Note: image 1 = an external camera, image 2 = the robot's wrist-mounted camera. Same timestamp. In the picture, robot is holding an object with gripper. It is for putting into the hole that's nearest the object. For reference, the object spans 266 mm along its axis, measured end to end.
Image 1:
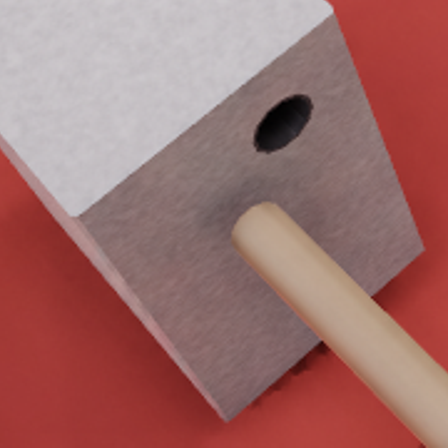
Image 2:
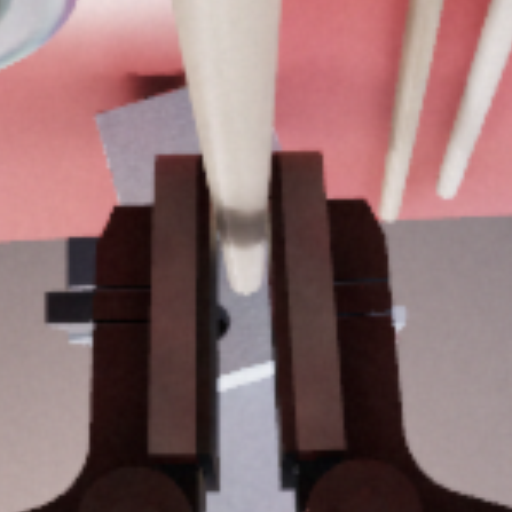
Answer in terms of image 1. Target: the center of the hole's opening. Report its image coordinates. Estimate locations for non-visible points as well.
(283, 123)
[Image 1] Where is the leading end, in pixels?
(252, 224)
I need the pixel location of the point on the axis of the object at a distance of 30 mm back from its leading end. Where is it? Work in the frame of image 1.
(425, 398)
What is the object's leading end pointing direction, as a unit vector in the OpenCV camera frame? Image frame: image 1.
[-0.67, -0.51, 0.54]
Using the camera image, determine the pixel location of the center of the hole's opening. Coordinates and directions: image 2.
(209, 321)
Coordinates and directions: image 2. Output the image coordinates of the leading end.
(245, 277)
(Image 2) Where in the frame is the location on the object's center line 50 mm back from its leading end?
(243, 243)
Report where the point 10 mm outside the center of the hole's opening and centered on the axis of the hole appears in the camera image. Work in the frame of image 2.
(207, 315)
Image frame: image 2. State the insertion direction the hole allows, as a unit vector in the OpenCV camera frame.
[-0.05, 0.13, 0.99]
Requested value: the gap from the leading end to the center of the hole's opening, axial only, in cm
0.41 cm
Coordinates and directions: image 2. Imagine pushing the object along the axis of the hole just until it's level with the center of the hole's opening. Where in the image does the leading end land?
(245, 280)
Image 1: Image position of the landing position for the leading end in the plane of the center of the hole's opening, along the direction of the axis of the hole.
(231, 201)
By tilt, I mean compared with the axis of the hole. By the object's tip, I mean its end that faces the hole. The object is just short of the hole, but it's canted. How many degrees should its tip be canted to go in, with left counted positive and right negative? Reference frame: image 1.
-2°
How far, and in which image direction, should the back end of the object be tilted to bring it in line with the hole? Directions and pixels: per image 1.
2° to the left
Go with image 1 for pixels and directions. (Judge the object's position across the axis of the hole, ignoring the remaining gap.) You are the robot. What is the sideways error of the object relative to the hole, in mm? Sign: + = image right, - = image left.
-10.1 mm
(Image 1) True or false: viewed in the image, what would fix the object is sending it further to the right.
True
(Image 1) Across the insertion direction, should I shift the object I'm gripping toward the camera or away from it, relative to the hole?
I should shift it toward the camera.
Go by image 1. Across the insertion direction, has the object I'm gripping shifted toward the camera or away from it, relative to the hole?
It has shifted away from the camera.
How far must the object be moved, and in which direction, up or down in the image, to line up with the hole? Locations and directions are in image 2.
8.4 mm down
